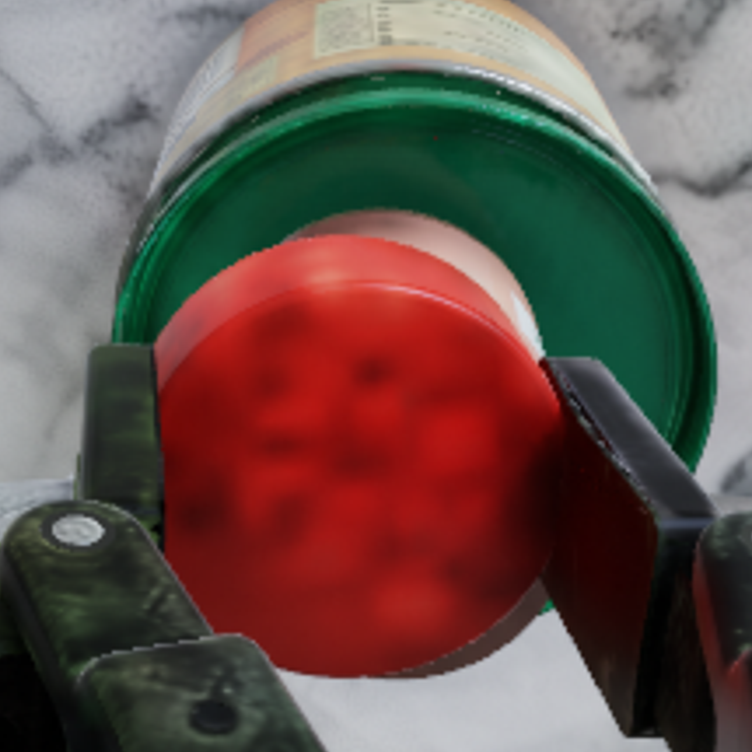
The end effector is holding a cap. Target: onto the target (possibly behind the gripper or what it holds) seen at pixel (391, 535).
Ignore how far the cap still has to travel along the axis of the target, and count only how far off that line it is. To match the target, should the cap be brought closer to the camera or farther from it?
Farther
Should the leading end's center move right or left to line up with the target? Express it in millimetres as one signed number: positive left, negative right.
-6
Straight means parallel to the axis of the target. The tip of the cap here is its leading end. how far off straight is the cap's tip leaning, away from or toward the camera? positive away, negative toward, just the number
+3°
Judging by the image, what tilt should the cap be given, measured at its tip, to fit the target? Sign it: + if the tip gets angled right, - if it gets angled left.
7°
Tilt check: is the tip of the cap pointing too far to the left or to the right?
left
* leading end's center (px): x=336, y=427
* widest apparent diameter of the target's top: 350 px
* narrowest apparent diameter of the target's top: 302 px
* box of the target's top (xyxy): [219, 378, 566, 682]
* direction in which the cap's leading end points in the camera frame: [-0.05, -0.26, 0.96]
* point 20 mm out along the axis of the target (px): x=398, y=645
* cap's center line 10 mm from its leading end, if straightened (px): x=336, y=476
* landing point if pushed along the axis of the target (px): x=336, y=401
